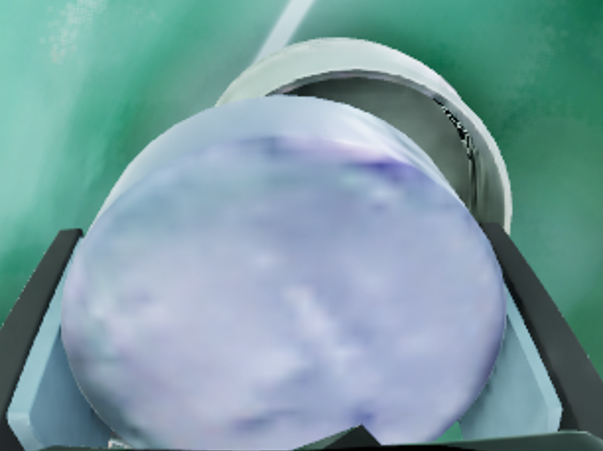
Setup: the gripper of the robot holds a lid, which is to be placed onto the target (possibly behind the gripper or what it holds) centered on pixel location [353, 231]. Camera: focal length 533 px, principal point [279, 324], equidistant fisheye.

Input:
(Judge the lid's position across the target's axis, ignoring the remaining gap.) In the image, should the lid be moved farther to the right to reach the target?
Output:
Yes
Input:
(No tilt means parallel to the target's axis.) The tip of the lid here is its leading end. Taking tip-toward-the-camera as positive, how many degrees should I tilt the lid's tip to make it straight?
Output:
-4 degrees
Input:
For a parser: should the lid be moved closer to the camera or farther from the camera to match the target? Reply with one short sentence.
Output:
It should be moved closer to the camera.
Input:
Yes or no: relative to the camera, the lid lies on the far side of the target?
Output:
Yes
